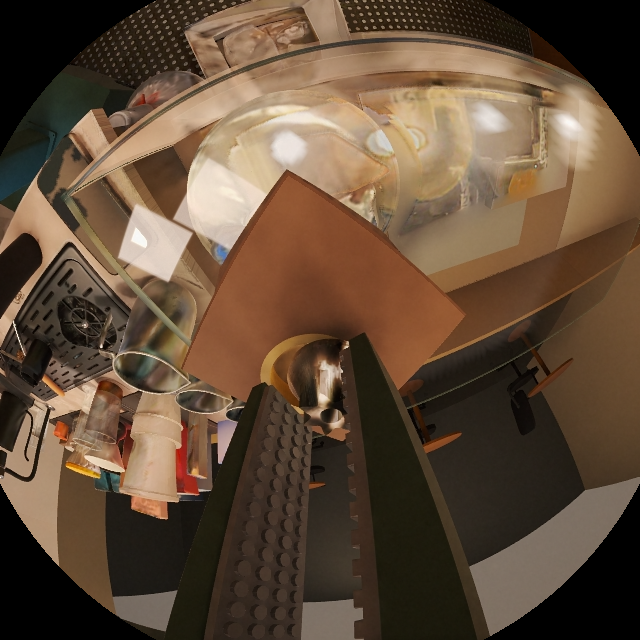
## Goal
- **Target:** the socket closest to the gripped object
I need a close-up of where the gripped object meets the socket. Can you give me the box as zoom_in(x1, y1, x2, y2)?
zoom_in(200, 210, 430, 440)
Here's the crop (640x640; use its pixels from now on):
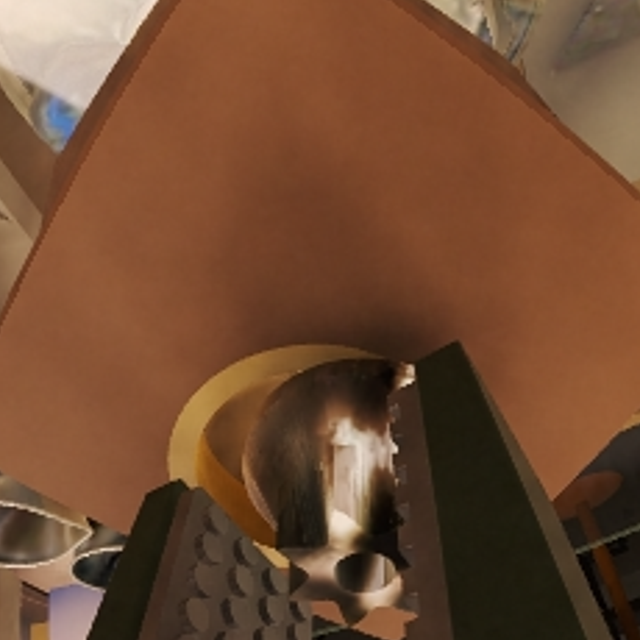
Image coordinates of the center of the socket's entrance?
(312, 470)
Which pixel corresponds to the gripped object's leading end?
(362, 458)
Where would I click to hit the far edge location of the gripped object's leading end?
(369, 539)
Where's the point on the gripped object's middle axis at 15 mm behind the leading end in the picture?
(363, 551)
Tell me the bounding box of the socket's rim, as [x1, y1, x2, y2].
[194, 370, 429, 552]
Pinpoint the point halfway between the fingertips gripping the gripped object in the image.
(349, 527)
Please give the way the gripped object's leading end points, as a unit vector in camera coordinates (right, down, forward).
[0.02, -0.43, 0.90]
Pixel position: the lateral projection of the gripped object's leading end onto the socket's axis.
(314, 492)
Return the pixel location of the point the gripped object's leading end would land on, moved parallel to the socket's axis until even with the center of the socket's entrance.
(358, 437)
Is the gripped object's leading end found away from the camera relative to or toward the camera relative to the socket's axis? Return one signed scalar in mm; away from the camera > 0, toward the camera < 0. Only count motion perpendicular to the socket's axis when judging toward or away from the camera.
-4.4
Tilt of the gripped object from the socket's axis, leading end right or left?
right
